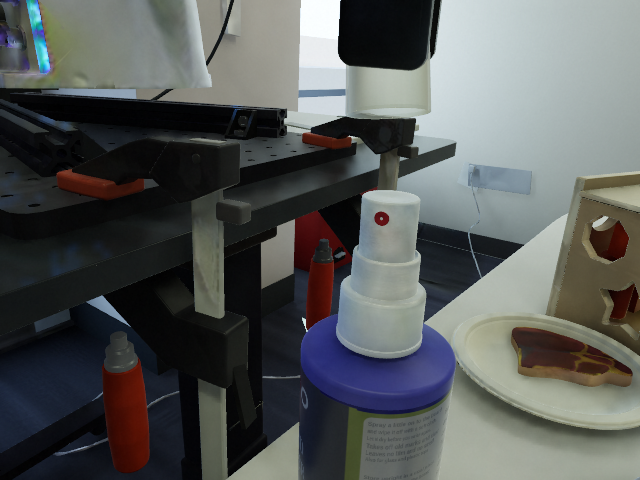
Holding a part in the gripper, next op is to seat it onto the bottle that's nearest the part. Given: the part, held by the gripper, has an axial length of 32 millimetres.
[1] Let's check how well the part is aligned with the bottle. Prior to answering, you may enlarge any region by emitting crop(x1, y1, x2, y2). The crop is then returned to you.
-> crop(290, 40, 490, 240)
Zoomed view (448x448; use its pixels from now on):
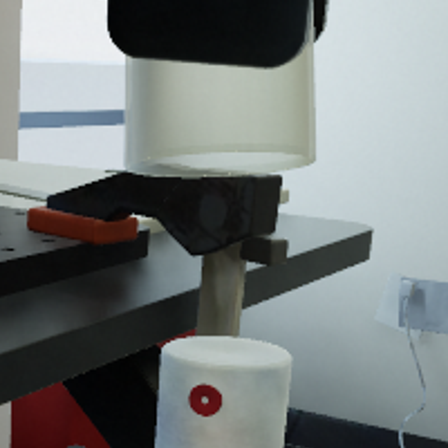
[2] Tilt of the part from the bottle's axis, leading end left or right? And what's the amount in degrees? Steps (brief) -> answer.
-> Leading end at (219, 163)
10 mm back along its center line: (218, 82)
If it were straight, that would be at (225, 81)
The difference has a component of 7.4 px left
At about 8.01 px/mm, that's 7.4 / 8.01 = 0.9 mm
Its upper end leans asin(0.9 / 10) = 5° that way, so its leading end points right
Final answer: Right, 5 degrees
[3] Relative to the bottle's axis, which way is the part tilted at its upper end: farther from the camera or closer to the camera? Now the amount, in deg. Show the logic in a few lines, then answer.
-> If it were straight, the part would be seen about 85° from end-on
It's seen about 83° from end-on
Its upper end leans 85 - 83 = 2° closer to the camera, so its leading end points farther from the camera
Final answer: Closer, 2 degrees
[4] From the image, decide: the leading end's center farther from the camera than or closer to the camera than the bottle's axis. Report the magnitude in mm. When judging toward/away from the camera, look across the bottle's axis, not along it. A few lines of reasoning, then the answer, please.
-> Leading end at (219, 163), bottle at (226, 349)
Gap along the axis ≈ 23.4 mm
Pushed straight on, it lands at (204, 340)
Its miss has a component of 7.3 px farther from the camera
Scale that way ≈ 1.8 px/mm
Offset = 7.3 / 1.8 = 4.1 mm
Final answer: Farther, 4.1 mm
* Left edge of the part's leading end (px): (124, 167)
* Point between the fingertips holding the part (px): (217, 48)
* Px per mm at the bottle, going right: 7.6
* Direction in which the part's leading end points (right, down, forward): [0.06, 0.93, 0.37]
